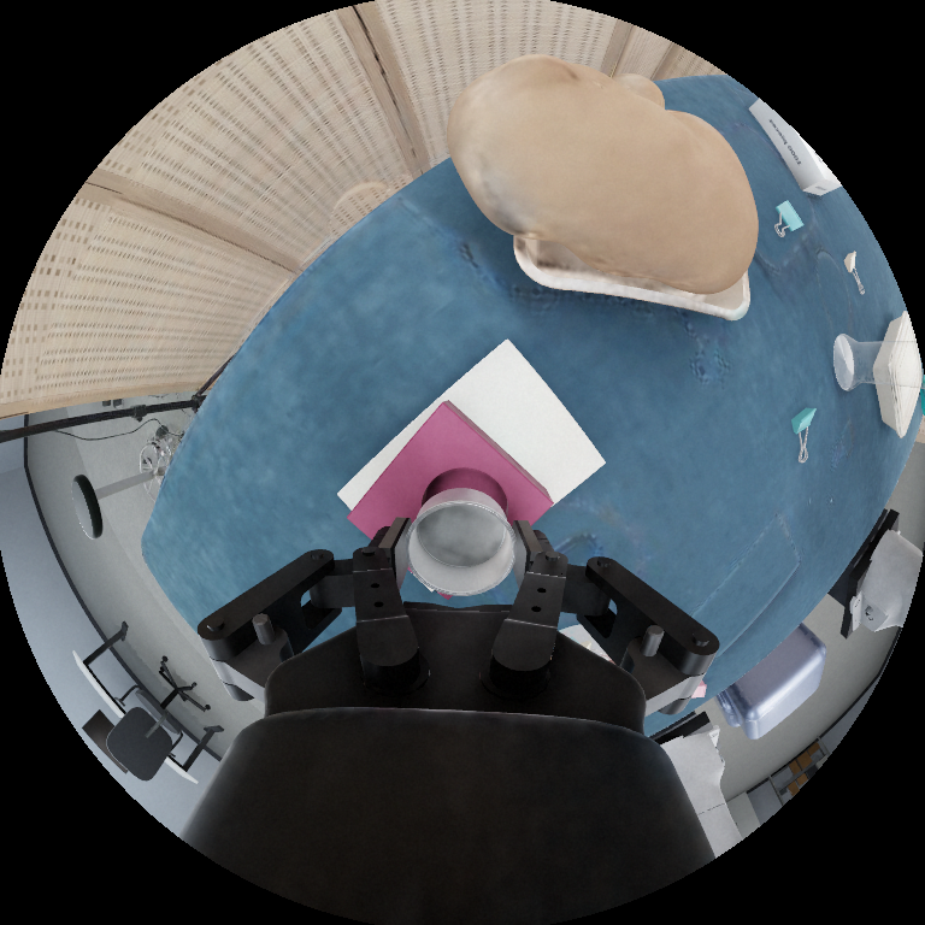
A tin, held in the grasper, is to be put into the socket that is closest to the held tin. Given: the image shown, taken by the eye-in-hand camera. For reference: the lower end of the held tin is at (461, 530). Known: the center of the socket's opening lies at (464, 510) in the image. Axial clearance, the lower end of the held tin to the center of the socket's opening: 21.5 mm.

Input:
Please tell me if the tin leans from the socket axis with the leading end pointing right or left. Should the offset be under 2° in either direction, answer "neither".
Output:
left

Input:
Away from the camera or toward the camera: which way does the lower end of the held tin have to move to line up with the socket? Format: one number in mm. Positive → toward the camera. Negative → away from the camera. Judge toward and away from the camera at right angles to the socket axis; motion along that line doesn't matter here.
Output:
2.5

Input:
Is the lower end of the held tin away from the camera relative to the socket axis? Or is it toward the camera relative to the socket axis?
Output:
away
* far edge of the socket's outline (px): (456, 548)
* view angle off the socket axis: 21.8°
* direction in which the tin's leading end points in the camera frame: [0.01, -0.28, 0.96]
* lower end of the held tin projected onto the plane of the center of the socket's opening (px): (464, 514)
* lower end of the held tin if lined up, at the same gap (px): (461, 525)
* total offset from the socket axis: 2.6 mm
